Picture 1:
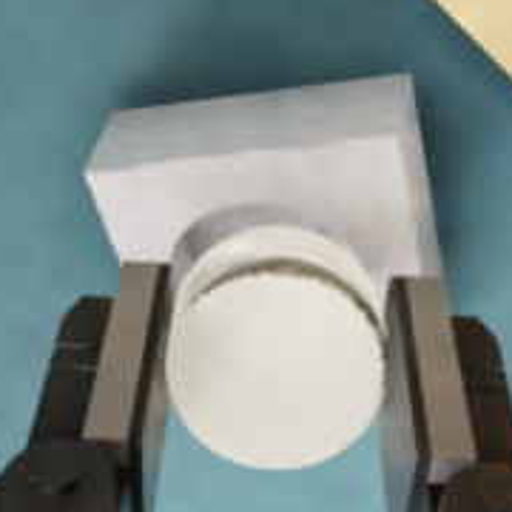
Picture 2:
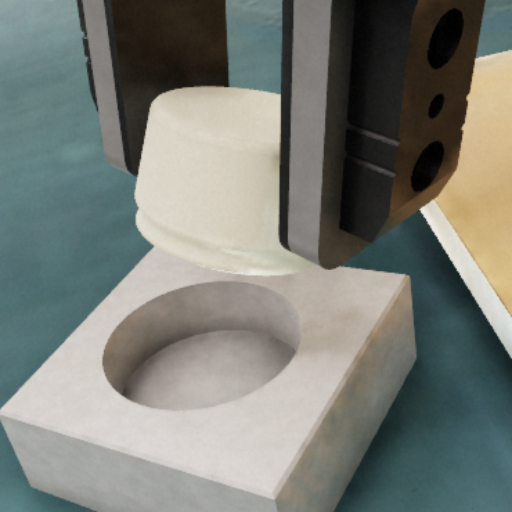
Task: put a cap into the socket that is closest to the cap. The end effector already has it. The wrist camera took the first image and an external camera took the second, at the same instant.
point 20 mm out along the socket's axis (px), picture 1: (245, 368)
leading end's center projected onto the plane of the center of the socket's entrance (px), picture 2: (250, 321)
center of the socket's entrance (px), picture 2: (199, 340)
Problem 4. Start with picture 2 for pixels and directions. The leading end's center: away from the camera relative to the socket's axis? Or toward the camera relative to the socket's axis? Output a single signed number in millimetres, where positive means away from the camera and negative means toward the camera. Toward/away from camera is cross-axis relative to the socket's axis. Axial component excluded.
2
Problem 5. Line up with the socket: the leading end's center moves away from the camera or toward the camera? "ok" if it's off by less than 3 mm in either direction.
ok
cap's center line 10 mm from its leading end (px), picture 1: (276, 348)
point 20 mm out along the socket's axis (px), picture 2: (172, 239)
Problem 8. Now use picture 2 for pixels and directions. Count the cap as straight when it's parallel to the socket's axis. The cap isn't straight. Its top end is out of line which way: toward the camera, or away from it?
away
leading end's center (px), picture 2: (231, 232)
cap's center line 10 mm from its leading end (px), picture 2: (243, 171)
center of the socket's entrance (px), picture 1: (267, 285)
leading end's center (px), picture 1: (276, 322)
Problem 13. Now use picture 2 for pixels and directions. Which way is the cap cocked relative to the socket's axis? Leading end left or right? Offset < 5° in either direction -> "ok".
left
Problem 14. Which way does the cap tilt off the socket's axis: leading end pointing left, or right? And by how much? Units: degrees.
21° left
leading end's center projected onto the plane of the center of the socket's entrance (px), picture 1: (294, 250)
